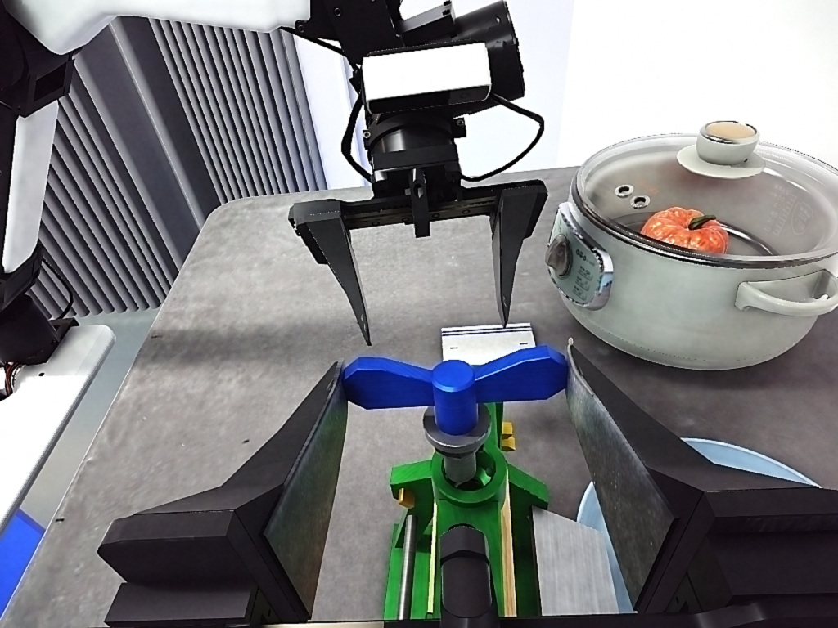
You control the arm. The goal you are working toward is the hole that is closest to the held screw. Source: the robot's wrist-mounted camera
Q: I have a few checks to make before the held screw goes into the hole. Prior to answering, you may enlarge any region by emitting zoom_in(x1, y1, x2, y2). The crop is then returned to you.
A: zoom_in(390, 380, 530, 520)
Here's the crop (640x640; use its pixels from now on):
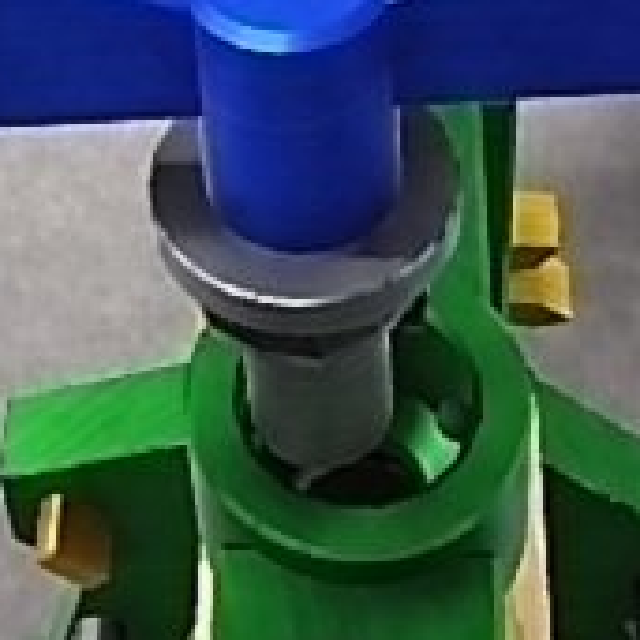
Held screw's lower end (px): [321, 417]
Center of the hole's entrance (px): [356, 393]
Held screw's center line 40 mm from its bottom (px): [296, 88]
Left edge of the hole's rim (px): [238, 395]
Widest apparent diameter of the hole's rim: 234 px
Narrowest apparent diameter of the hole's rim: 207 px
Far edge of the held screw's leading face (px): [320, 358]
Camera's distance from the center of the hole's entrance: 20.4 cm
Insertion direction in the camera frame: [0.08, 0.74, 0.66]
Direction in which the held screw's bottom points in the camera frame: [0.10, 0.80, 0.59]
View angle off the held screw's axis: 36°
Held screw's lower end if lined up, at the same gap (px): [355, 384]
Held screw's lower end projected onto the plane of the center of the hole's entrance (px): [322, 425]
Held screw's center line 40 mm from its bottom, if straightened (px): [307, 125]
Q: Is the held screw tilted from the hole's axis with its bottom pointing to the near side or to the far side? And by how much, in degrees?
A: Near side, 5°
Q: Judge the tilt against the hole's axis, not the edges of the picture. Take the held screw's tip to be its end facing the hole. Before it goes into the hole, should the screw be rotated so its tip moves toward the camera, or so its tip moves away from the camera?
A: It should be rotated so its tip moves away from the camera.
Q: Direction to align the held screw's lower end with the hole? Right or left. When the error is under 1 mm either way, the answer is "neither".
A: Right
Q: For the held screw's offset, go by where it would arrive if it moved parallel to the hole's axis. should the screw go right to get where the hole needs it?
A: yes
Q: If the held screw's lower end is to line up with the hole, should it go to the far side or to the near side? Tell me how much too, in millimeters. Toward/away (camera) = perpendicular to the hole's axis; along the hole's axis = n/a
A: Far side, 3.0 mm
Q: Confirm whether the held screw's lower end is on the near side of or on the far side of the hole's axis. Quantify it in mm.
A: Near side, 3.0 mm
